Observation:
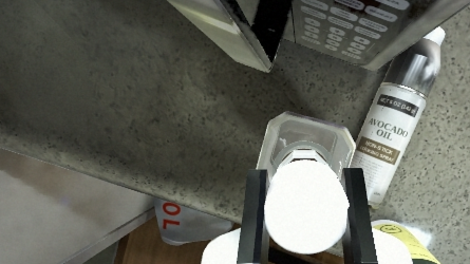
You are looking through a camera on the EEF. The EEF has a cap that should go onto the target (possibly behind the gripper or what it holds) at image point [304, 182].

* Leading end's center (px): (305, 196)
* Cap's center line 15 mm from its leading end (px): (306, 210)
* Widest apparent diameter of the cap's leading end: 76 px
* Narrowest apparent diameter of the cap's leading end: 71 px
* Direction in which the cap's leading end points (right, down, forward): [-0.01, -0.22, 0.98]
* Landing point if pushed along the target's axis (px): (304, 191)
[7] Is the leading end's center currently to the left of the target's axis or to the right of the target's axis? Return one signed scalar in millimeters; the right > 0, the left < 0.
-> +0.4
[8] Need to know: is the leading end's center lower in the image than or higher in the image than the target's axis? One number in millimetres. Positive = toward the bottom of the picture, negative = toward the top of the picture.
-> +4.0
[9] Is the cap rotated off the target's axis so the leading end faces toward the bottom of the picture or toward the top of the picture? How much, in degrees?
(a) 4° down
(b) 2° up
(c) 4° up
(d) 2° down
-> c
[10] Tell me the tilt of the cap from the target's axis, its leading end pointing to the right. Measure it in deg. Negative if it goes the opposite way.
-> -1
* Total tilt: 4°
